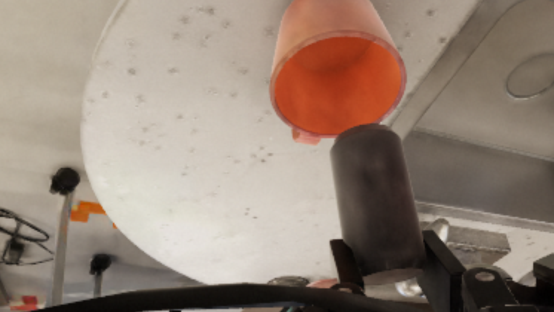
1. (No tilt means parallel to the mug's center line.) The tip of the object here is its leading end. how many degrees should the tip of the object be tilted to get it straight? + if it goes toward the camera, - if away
-12°
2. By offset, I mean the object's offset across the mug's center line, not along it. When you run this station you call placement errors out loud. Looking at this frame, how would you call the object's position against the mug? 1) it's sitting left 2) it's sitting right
2
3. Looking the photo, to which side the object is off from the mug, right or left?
Right
